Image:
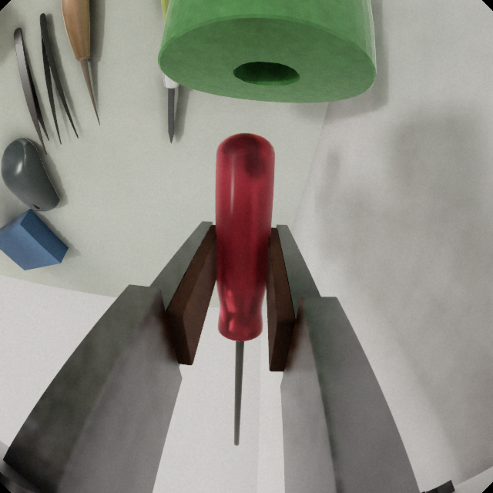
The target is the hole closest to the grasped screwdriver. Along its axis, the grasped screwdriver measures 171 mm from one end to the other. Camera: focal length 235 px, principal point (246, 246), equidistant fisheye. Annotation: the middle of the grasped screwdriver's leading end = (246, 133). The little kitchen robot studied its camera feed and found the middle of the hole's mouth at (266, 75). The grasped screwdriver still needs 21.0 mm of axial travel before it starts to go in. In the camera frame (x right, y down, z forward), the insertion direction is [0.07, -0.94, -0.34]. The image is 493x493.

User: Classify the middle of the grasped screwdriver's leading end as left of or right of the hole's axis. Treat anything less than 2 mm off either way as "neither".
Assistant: Left
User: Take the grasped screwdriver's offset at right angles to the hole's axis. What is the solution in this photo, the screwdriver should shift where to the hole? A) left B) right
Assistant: B
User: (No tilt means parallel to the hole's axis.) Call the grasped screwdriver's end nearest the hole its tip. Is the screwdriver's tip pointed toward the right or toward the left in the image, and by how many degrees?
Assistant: Toward the left, 1.9°
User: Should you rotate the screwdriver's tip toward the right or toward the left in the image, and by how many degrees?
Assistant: Toward the right, 1.9°
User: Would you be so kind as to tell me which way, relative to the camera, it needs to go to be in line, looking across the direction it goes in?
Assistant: Away from the camera
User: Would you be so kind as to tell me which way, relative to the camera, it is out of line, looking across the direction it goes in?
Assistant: Toward the camera
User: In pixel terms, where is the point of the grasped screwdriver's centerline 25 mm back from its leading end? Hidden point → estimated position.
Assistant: (243, 214)
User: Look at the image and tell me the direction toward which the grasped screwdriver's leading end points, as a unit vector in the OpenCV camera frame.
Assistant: [0.04, -0.96, -0.28]
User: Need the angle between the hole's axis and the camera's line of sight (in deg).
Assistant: 67.6
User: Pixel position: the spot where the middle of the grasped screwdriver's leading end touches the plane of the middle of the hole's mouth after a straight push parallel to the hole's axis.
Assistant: (251, 71)
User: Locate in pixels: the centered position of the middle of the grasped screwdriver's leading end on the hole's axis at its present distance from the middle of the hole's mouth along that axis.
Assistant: (262, 135)
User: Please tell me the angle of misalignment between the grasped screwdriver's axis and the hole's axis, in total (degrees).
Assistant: 3.7
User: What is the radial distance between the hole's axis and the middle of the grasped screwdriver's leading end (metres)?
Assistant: 0.0051
